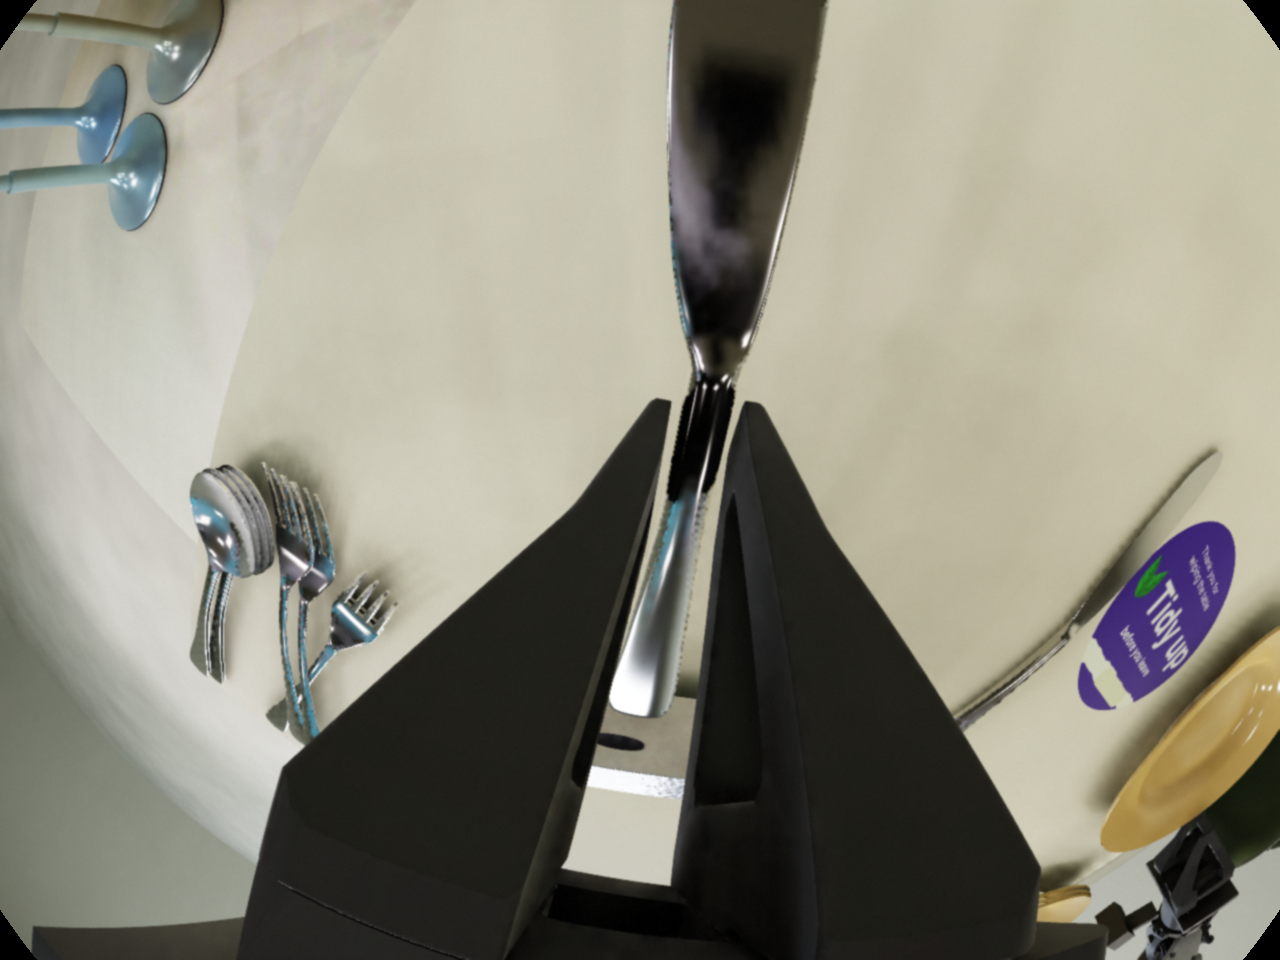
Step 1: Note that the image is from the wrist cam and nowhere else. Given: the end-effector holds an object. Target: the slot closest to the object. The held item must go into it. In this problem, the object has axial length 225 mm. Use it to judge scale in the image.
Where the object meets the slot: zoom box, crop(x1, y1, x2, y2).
crop(470, 580, 710, 820)
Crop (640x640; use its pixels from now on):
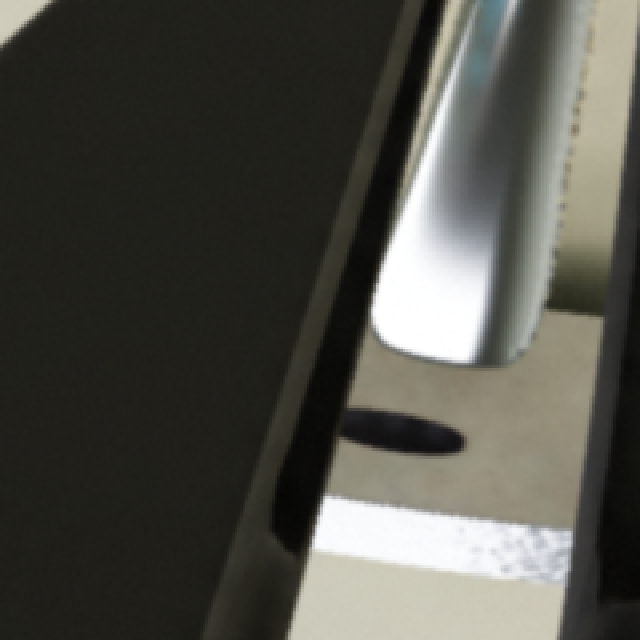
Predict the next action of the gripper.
Move the object 4.0 mm left and 3.1 mm away from the camera. Then push it straight in.
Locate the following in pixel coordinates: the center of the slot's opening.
(392, 431)
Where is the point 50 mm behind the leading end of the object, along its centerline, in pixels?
(503, 108)
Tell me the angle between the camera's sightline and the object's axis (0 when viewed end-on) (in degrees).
27°
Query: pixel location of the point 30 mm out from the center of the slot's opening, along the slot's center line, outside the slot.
(411, 336)
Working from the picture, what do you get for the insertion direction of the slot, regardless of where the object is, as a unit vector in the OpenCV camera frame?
[-0.11, 0.77, 0.63]
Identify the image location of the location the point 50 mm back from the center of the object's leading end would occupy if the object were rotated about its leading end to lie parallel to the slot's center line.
(503, 113)
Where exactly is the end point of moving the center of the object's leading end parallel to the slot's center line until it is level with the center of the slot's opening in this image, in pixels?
(417, 457)
